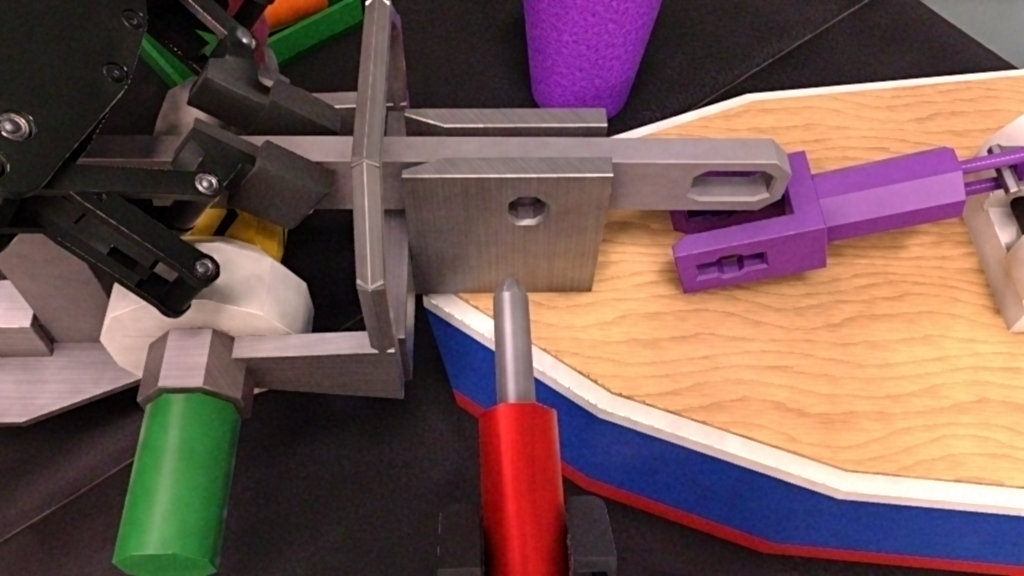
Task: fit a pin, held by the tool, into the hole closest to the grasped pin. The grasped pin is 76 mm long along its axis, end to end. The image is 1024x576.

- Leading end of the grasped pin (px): [509, 281]
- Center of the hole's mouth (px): [527, 210]
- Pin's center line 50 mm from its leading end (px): [521, 494]
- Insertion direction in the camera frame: [-0.03, -0.84, 0.54]
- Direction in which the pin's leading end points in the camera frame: [-0.05, -0.86, 0.51]
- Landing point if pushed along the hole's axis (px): [507, 203]
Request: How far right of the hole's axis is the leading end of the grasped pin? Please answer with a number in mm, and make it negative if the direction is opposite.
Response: -5
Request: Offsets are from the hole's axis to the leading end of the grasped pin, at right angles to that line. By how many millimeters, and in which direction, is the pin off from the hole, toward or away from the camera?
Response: 3 mm toward the camera
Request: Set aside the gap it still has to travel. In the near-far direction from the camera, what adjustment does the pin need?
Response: Move it farther from the camera.
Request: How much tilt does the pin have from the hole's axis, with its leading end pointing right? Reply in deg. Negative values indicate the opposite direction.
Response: -1.4
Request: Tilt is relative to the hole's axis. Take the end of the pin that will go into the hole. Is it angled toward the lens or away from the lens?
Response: Toward the lens
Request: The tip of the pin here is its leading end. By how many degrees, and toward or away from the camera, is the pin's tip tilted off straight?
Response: 2.3 degrees, toward the camera.
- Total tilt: 2.7°
